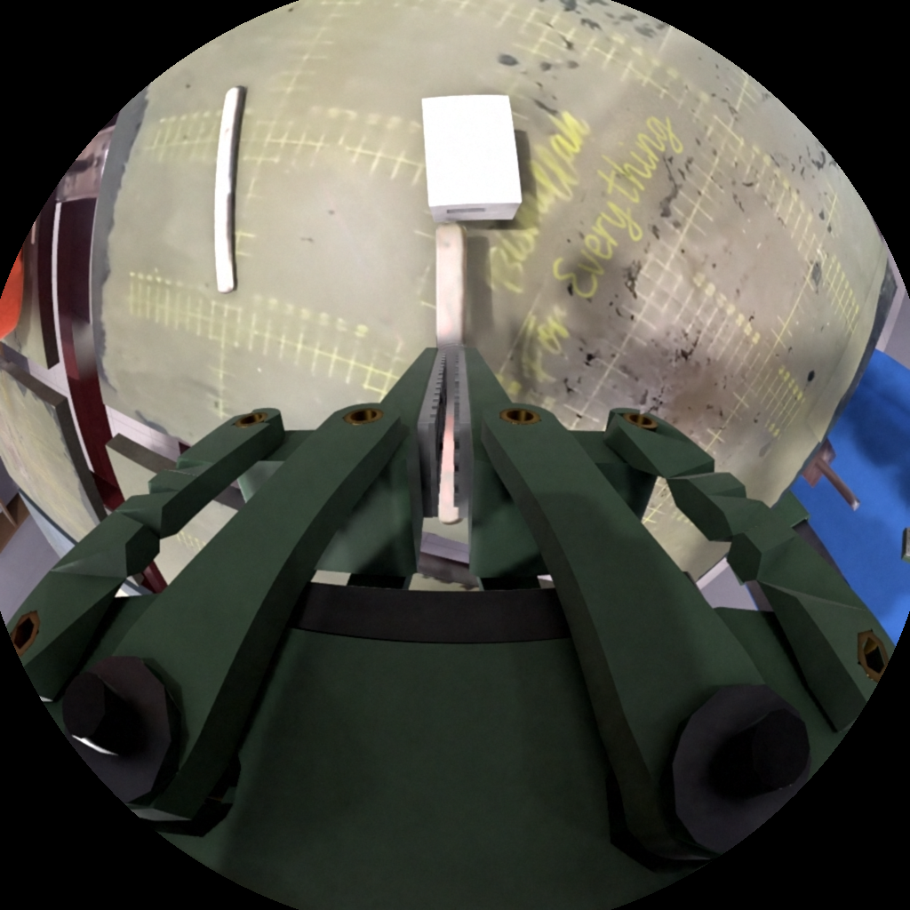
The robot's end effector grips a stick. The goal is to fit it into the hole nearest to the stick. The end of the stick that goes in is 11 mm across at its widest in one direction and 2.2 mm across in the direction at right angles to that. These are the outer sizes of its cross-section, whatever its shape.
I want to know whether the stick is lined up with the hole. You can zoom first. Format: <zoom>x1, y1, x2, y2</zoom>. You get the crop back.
<zoom>360, 160, 510, 310</zoom>
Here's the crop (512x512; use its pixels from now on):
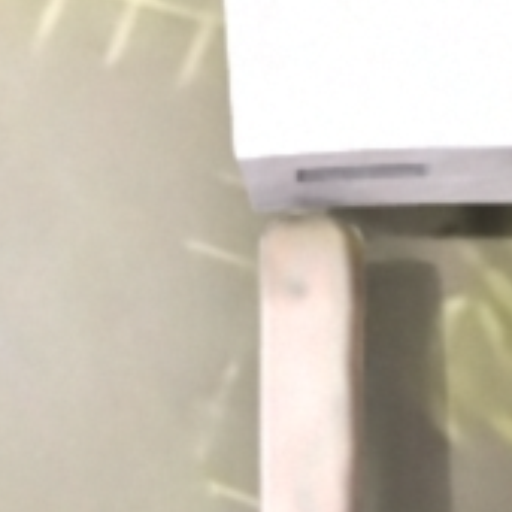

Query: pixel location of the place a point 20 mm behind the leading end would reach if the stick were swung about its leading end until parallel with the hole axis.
[324, 387]

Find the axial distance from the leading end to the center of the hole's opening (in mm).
2.2

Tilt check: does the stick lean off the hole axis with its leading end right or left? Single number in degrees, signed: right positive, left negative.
4

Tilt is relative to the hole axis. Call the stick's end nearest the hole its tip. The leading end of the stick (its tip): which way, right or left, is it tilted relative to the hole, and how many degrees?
Right, 4°

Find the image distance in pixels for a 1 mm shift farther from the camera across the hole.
2.9

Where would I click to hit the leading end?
[312, 214]

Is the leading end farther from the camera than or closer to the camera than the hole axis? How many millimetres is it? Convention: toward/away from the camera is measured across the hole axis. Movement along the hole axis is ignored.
7.6 mm farther

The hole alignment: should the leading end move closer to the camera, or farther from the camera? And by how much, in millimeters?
7.6 mm closer

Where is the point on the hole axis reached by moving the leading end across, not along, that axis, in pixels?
[364, 191]

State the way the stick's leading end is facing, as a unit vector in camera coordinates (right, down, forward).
[0.00, -0.92, -0.40]

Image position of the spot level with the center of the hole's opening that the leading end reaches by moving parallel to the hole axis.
[311, 196]

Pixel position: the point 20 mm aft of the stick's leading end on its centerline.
[311, 387]
